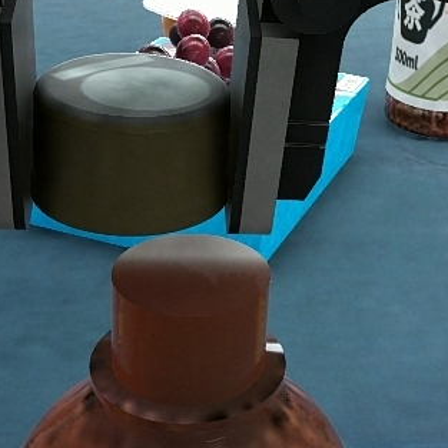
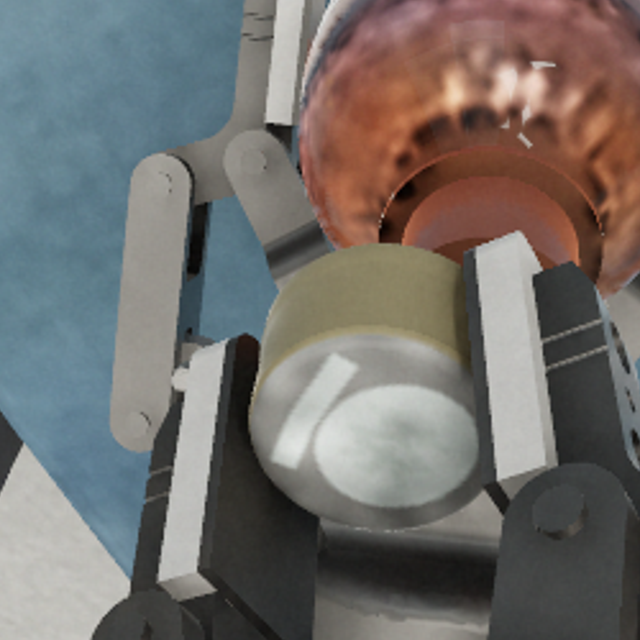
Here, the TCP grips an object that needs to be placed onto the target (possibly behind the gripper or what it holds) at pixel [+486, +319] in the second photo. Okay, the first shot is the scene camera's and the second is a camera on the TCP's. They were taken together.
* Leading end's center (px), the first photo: [131, 189]
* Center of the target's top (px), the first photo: [192, 272]
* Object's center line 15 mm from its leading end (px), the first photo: [133, 101]
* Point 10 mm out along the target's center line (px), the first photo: [193, 217]
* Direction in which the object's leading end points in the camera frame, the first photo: [-0.11, 0.90, 0.42]
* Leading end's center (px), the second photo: [388, 349]
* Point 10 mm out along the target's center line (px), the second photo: [483, 365]
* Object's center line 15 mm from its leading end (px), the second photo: [377, 425]
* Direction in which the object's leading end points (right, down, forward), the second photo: [0.10, -0.58, 0.81]
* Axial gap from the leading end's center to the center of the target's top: 11.1 mm
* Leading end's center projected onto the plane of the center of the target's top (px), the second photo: [397, 300]
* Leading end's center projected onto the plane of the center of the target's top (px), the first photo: [131, 249]
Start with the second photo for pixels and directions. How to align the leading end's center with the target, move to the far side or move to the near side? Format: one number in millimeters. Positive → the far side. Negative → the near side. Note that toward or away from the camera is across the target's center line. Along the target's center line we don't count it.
1.4
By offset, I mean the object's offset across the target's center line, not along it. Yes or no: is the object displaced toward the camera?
Yes
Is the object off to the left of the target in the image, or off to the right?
It's off to the left.
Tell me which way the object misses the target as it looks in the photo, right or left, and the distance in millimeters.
Left, 11.9 millimeters
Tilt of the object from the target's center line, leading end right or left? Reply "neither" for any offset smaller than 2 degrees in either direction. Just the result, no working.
neither
